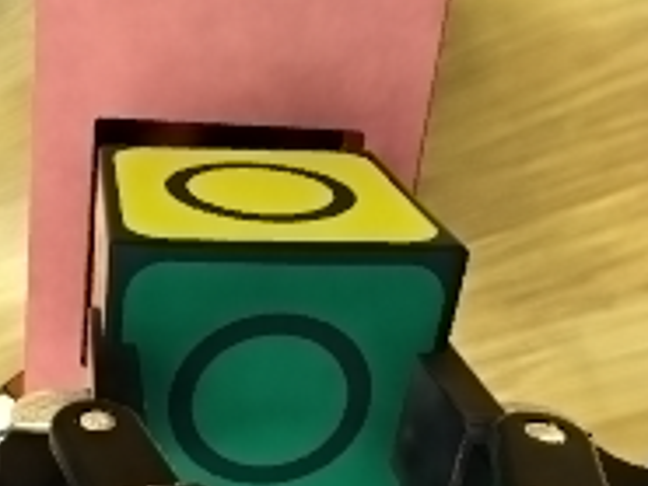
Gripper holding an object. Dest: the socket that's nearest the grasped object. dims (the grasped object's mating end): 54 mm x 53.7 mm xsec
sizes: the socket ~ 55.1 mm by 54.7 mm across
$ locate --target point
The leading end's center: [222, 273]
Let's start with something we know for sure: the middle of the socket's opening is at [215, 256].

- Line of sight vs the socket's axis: 15 degrees
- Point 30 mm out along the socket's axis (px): [228, 294]
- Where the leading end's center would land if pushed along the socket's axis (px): [220, 266]
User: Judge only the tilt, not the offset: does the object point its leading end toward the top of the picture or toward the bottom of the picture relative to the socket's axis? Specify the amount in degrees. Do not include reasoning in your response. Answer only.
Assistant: 7 degrees up
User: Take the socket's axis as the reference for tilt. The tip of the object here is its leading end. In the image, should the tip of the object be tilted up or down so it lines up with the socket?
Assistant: down
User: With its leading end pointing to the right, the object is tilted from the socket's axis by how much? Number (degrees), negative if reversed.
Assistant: -3
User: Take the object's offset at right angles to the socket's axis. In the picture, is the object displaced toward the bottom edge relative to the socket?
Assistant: Yes
